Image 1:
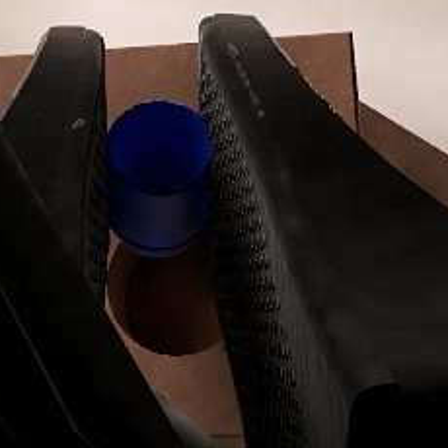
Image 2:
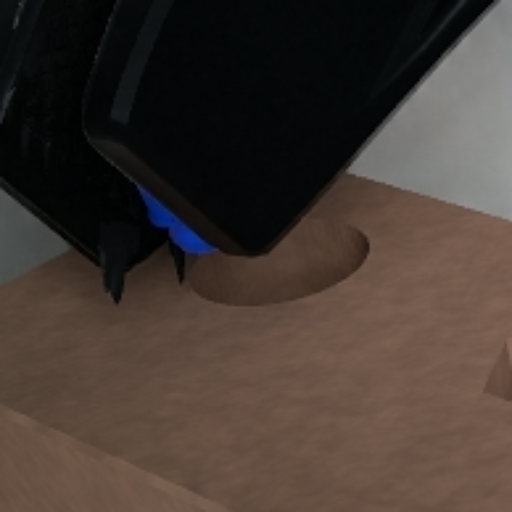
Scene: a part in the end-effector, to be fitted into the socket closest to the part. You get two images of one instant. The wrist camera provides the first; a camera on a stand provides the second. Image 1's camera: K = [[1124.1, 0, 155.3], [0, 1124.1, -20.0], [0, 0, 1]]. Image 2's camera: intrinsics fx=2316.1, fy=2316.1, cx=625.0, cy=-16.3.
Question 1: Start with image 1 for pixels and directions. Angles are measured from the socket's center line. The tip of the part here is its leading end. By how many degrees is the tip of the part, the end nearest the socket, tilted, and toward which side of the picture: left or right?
12° to the left
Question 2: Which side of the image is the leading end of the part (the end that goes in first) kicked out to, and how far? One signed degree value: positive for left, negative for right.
12°
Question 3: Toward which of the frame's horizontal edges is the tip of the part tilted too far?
Toward the bottom edge
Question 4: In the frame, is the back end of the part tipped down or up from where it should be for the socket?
up
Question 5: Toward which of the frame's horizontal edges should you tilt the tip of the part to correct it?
Toward the top edge
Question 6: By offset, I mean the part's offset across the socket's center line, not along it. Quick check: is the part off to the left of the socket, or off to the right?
It's off to the left.
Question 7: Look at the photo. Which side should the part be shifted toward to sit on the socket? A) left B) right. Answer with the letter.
B
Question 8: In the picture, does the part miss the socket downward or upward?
It misses upward in the picture.
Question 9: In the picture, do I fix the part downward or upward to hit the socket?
Fix it downward in the picture.
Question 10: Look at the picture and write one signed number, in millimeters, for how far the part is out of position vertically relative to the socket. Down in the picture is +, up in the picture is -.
-5 mm
